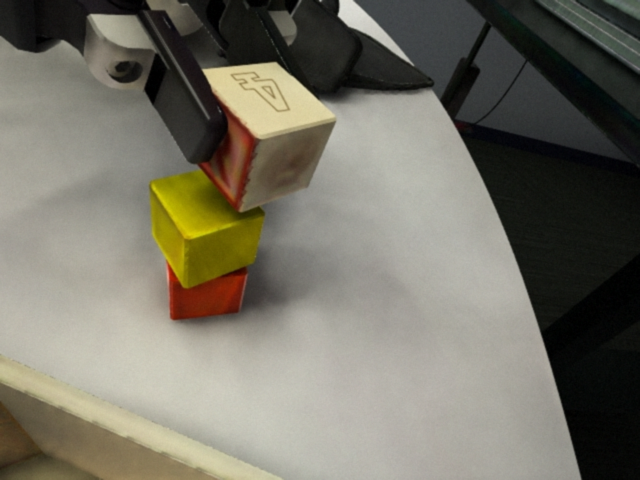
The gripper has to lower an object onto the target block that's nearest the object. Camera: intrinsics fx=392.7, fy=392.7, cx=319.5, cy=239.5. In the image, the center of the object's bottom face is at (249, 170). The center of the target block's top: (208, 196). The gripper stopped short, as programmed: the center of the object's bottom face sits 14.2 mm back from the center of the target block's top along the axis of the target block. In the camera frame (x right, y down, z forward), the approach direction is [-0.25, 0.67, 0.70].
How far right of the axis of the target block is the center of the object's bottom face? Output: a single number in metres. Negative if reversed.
0.0124
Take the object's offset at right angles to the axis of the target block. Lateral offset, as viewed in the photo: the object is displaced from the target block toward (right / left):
Right
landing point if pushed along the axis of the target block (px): (244, 202)
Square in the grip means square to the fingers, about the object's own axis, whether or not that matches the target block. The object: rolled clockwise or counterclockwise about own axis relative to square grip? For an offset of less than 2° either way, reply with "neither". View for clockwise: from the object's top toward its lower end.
neither
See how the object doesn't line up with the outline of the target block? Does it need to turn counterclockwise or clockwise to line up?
clockwise
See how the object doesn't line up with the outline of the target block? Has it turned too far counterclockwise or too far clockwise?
counterclockwise
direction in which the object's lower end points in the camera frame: [-0.33, 0.61, 0.72]
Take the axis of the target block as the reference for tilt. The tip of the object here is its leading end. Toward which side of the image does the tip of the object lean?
Left
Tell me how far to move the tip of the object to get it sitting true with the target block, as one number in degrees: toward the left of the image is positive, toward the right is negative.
-4°
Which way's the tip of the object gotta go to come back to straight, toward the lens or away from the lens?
Toward
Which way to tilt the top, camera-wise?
Away from the camera.
